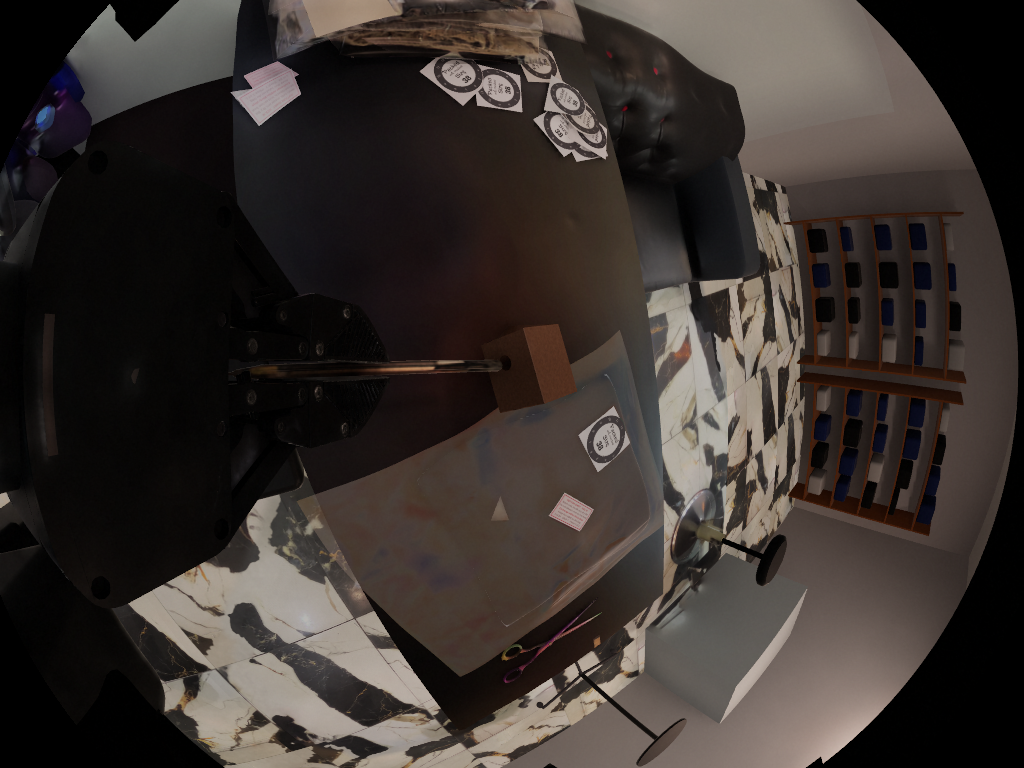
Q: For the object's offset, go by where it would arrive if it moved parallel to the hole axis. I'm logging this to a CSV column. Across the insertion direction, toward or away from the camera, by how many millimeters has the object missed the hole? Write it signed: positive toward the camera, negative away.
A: 2.5
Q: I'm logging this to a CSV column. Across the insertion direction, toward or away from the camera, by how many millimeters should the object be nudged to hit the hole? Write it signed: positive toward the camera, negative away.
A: -2.5
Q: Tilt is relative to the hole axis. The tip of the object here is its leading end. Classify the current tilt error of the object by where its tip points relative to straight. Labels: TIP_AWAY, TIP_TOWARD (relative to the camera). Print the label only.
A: TIP_TOWARD
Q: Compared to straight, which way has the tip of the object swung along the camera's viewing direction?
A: Toward the camera
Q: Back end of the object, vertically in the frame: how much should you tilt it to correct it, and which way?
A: 9°, down
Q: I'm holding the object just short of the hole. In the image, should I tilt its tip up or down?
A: Up
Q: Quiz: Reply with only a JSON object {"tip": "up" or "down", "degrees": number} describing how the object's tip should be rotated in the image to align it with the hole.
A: {"tip": "up", "degrees": 9}
